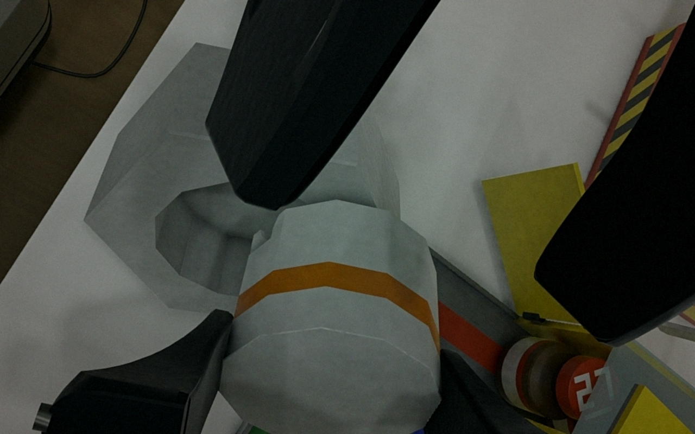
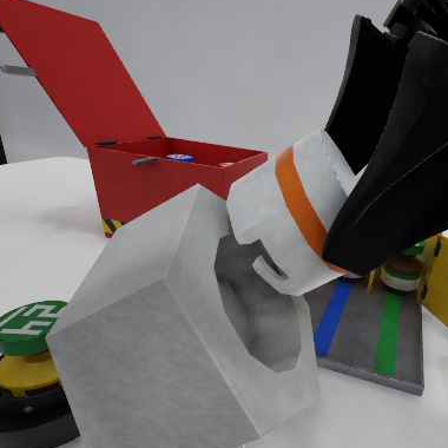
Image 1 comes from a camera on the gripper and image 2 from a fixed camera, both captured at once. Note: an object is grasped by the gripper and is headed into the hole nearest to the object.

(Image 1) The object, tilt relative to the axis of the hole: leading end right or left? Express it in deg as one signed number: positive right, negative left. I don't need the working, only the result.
3
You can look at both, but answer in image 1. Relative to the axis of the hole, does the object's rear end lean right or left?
Left
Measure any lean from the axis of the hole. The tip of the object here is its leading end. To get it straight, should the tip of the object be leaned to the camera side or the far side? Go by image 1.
Lean it 5° to the camera side.
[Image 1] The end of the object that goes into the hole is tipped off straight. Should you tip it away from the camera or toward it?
toward
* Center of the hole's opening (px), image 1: (248, 247)
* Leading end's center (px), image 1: (341, 269)
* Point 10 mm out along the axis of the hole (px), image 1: (244, 270)
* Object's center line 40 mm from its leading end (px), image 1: (331, 370)
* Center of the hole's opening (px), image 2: (264, 297)
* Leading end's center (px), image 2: (271, 238)
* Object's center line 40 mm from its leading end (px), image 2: (340, 199)
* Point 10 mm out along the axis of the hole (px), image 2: (284, 288)
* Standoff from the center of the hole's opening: 7.5 mm
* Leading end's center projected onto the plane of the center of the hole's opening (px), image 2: (259, 244)
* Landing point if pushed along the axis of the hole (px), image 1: (342, 251)
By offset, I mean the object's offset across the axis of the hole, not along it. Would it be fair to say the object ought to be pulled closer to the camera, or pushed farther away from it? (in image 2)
pulled
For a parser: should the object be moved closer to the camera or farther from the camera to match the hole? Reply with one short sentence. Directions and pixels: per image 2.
It should be moved closer to the camera.
